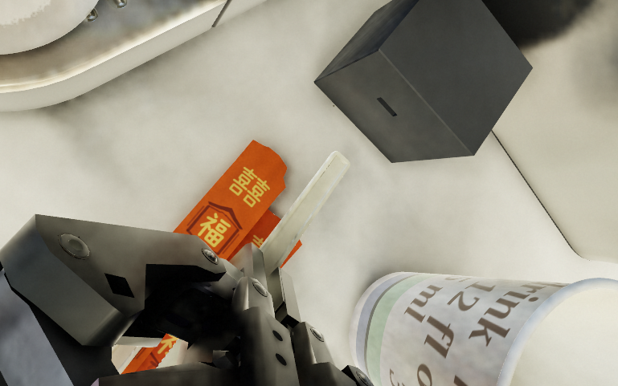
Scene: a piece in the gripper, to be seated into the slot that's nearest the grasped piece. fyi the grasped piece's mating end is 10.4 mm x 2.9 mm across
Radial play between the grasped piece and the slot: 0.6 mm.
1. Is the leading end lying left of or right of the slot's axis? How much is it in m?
Left, 0.0017 m
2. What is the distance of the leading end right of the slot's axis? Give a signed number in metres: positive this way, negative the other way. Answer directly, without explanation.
-0.0017
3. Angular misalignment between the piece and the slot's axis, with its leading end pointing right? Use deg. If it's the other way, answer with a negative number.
-2
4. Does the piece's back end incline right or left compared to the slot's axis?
Right
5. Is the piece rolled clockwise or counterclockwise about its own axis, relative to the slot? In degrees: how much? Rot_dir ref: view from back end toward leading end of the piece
Counterclockwise, 2°
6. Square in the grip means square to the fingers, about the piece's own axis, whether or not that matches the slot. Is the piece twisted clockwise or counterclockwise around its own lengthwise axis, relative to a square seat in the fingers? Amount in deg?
0°
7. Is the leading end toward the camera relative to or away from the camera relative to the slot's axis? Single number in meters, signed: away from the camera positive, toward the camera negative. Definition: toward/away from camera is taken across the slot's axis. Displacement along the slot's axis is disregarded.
-0.0004
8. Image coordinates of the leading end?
(342, 156)
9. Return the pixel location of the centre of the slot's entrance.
(386, 106)
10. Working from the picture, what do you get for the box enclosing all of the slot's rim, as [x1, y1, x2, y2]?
[376, 97, 397, 116]
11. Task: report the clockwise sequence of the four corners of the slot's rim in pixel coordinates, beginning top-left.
(376, 98), (380, 97), (397, 115), (392, 116)
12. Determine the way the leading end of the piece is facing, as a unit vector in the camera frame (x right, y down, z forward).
[0.56, -0.77, 0.32]
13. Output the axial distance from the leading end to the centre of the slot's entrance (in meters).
0.0319 m
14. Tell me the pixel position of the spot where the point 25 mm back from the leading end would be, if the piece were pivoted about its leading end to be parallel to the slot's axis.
(307, 202)
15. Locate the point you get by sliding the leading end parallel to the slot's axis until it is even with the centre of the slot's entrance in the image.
(384, 104)
